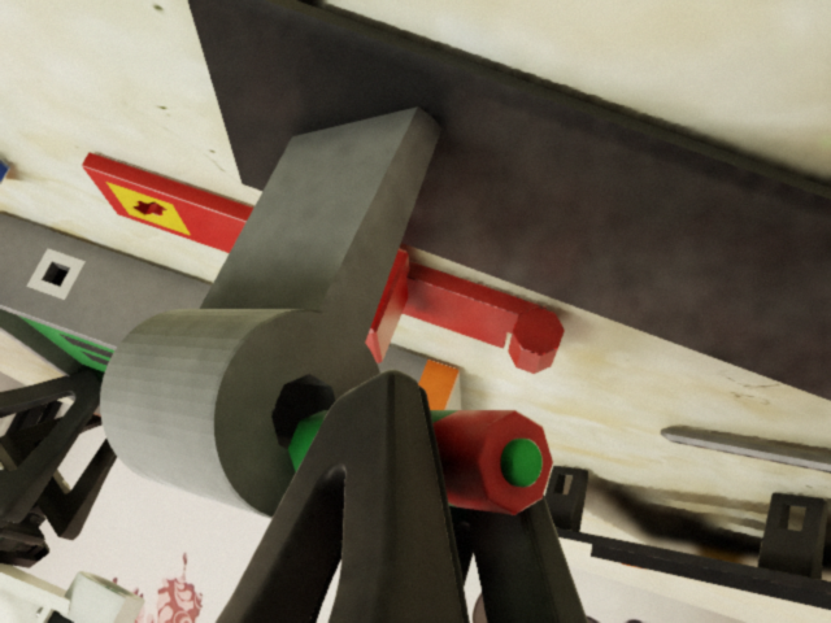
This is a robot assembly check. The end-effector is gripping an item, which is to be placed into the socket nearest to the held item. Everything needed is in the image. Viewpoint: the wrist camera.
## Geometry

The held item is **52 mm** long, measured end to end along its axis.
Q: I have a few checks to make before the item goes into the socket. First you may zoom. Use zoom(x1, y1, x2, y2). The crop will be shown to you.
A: zoom(220, 250, 590, 620)
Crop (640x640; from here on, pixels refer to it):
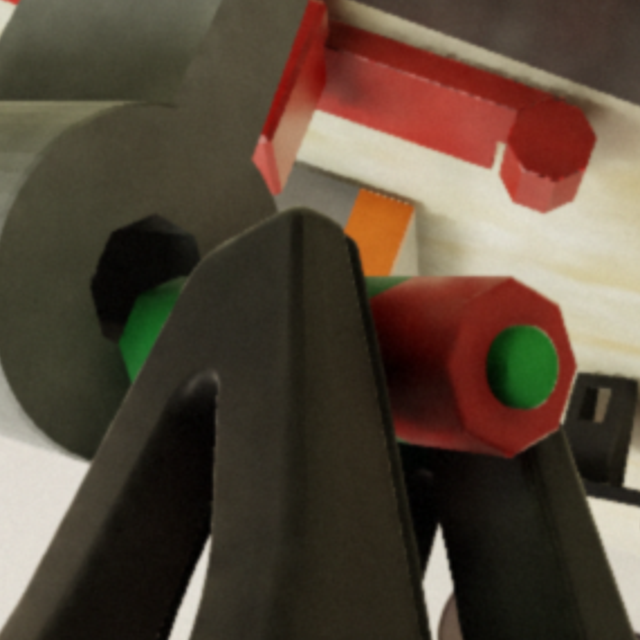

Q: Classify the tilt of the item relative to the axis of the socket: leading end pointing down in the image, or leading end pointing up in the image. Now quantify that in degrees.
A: down, 4 degrees

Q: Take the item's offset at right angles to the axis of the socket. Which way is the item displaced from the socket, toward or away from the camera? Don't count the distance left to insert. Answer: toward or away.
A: away

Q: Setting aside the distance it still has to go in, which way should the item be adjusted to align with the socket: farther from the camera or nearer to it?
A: Nearer

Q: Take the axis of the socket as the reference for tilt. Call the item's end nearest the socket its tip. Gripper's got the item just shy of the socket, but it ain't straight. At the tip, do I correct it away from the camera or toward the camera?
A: Toward

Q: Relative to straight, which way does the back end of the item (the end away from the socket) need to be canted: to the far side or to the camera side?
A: Far side

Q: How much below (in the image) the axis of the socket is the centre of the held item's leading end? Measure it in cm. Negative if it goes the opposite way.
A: +0.5

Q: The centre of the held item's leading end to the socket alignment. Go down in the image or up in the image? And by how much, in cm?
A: up, 0.5 cm

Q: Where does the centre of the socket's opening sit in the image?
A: (149, 285)

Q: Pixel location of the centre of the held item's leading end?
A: (175, 342)

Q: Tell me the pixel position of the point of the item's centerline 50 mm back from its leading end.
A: (515, 366)

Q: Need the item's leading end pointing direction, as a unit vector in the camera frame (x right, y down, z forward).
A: [-0.57, 0.09, 0.81]

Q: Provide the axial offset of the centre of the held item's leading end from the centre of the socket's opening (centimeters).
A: 0.1 cm

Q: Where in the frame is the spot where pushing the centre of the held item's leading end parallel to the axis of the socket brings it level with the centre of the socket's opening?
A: (170, 341)

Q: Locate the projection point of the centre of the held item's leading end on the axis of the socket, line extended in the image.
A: (155, 285)

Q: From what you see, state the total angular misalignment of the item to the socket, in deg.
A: 9 degrees
